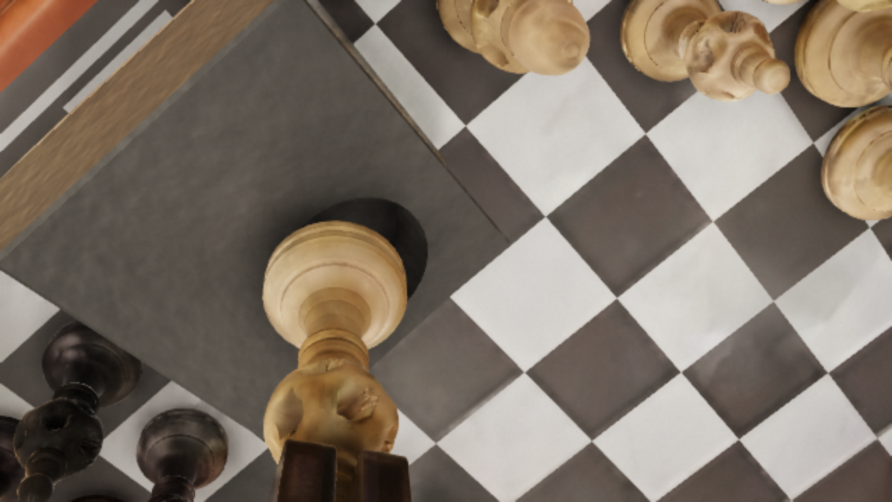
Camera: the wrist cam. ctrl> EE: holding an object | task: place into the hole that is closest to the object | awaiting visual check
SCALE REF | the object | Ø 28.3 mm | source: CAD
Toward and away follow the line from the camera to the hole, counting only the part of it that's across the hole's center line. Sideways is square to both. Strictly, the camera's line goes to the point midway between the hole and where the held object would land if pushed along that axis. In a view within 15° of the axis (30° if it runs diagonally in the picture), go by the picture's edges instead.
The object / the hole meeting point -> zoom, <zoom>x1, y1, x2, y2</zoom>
<zoom>50, 2, 550, 502</zoom>
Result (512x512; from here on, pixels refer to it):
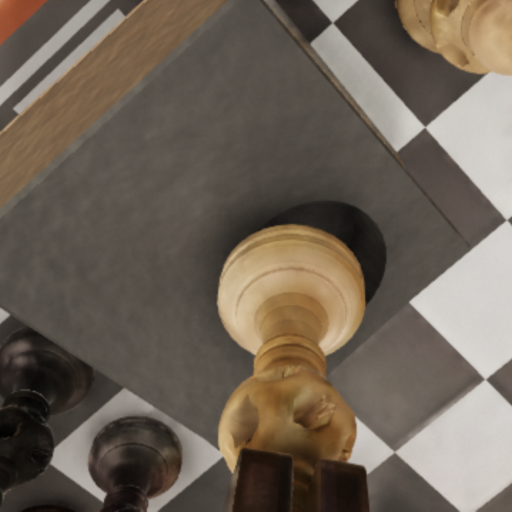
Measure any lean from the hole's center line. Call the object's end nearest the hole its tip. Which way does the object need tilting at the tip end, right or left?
Left
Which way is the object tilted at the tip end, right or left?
Right
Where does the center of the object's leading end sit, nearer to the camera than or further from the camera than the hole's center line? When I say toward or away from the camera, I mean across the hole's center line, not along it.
nearer
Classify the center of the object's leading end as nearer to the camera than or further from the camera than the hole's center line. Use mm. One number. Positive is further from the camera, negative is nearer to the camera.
-6.9
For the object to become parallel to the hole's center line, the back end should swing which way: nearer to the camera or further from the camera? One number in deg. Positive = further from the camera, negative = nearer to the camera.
+9
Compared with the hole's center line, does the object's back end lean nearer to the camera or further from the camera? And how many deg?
nearer, 9 degrees
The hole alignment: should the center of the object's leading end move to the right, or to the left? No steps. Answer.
right
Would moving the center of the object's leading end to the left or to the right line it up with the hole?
right
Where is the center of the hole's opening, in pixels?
[313, 272]
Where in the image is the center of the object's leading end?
[292, 284]
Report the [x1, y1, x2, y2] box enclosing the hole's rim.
[234, 201, 386, 339]
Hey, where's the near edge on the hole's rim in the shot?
[277, 214]
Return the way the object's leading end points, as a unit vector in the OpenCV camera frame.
[-0.09, -0.50, 0.86]
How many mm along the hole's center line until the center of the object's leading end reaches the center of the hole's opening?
9.1 mm
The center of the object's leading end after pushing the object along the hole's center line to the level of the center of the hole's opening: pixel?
[278, 262]
